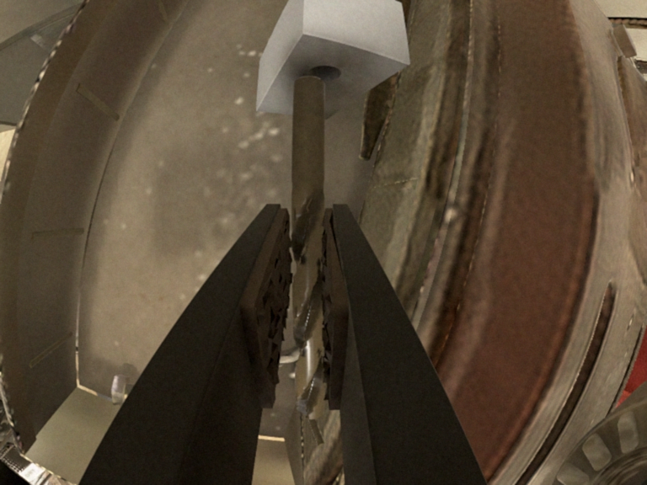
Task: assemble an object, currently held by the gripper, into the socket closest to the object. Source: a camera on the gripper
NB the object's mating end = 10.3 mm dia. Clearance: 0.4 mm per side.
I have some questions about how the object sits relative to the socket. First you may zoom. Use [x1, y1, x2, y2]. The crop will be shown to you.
[250, 50, 400, 200]
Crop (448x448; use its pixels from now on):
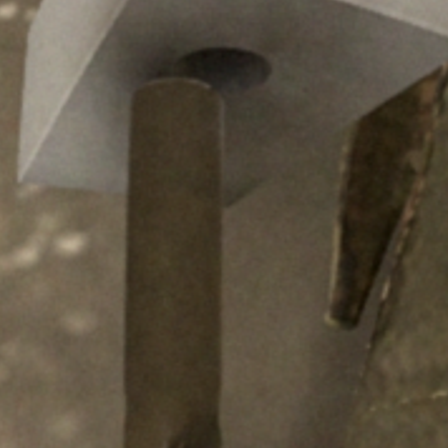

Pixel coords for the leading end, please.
[176, 96]

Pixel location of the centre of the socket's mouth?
[222, 71]

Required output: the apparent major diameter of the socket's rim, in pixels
99 px

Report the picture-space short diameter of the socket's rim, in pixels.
46 px

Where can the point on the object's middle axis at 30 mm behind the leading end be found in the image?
[172, 348]

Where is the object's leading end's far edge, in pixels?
[177, 116]

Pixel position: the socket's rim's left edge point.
[171, 70]

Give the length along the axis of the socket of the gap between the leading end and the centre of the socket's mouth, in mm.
2.5 mm

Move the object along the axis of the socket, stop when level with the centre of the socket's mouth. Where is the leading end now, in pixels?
[176, 78]

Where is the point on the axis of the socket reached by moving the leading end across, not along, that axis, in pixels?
[222, 89]

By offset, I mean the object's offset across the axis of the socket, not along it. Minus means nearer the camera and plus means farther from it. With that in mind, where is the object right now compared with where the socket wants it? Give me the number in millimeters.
+1.8 mm

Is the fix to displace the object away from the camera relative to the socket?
No

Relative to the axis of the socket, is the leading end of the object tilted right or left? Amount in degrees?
0°

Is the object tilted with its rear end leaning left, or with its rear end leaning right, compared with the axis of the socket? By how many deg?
0°

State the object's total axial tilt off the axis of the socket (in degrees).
1°
